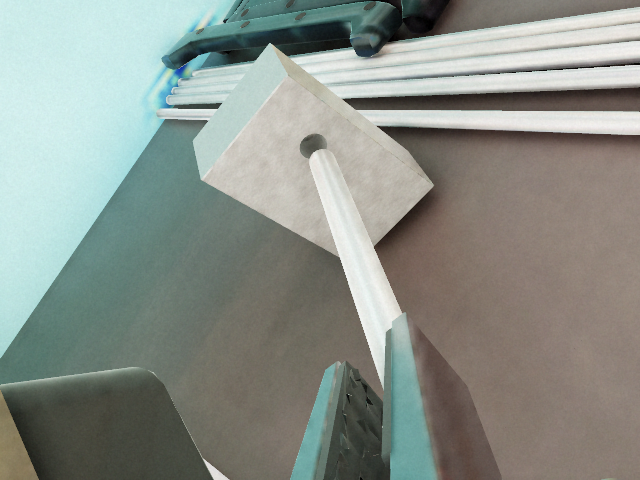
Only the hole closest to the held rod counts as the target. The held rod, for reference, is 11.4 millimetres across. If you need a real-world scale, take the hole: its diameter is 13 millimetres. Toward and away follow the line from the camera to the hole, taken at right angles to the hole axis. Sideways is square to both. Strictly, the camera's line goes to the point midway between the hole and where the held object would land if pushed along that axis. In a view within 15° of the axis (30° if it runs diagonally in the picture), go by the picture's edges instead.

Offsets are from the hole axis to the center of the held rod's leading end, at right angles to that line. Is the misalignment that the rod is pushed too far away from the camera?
No
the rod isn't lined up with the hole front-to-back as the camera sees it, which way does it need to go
back, away from the camera
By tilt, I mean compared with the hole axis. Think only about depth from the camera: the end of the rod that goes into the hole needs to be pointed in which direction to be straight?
Toward the camera
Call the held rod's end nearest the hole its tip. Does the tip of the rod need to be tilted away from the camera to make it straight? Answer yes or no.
no
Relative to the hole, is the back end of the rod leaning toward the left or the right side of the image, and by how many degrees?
Toward the left side, 3 degrees
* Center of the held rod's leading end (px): [322, 161]
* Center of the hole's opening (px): [313, 146]
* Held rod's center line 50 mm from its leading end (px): [342, 215]
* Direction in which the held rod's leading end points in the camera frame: [-0.15, -0.51, 0.85]
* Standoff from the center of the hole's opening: 16.0 mm
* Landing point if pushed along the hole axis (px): [312, 143]
